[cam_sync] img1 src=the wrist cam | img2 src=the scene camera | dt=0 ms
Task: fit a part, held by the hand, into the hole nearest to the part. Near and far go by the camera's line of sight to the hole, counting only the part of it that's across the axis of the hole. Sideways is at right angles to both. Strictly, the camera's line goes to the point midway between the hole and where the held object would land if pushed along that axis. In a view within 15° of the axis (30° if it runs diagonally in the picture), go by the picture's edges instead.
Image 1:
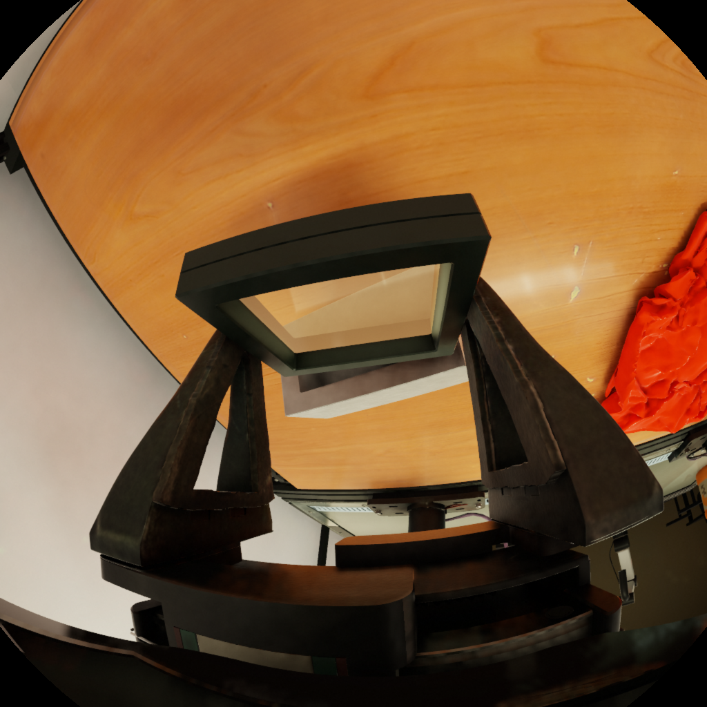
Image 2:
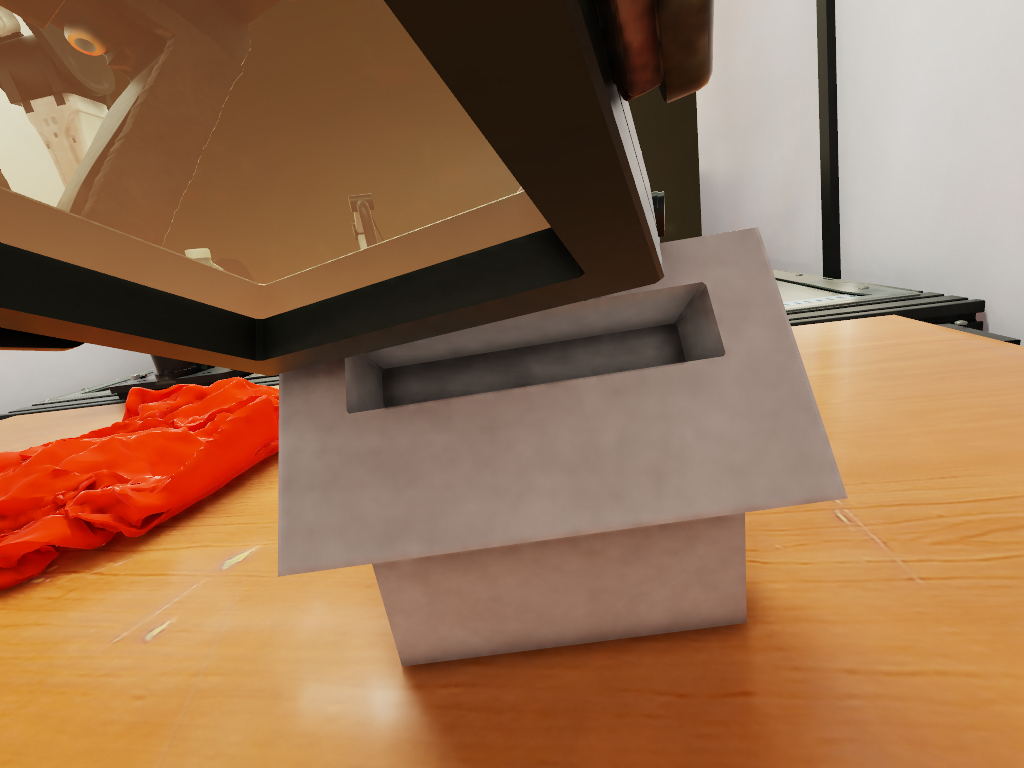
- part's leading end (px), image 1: [364, 351]
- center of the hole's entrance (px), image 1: [355, 360]
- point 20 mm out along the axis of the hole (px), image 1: [331, 351]
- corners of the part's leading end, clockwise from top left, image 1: [283, 347], [447, 324], [453, 355], [283, 377]
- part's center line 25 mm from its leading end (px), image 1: [353, 325]
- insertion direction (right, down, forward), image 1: [0.51, 0.20, 0.84]
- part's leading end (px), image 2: [425, 297]
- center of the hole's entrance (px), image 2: [527, 347]
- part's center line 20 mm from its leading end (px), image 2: [321, 241]
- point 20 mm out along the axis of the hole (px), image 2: [520, 301]
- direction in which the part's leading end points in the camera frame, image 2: [0.42, 0.15, 0.89]
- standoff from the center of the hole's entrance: 18.1 mm
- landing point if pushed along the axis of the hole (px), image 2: [450, 339]
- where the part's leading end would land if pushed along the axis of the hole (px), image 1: [383, 359]
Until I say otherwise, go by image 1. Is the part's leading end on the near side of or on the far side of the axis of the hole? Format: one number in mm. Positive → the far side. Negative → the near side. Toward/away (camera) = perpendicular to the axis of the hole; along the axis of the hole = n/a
-14.1
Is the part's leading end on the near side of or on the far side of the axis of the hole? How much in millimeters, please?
14.1 mm to the near side
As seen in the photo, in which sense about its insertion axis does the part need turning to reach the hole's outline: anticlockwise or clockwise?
anticlockwise
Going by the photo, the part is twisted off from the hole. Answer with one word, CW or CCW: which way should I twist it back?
CCW
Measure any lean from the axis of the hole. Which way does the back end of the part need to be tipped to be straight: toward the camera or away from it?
The back end needs to be tipped away from the camera.
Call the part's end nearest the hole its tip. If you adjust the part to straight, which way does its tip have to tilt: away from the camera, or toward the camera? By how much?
Toward the camera, 16 degrees
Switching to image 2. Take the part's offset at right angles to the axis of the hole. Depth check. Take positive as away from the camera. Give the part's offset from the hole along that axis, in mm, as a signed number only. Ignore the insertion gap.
+7.1
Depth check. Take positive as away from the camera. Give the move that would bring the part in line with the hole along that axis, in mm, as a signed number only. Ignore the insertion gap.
-7.1
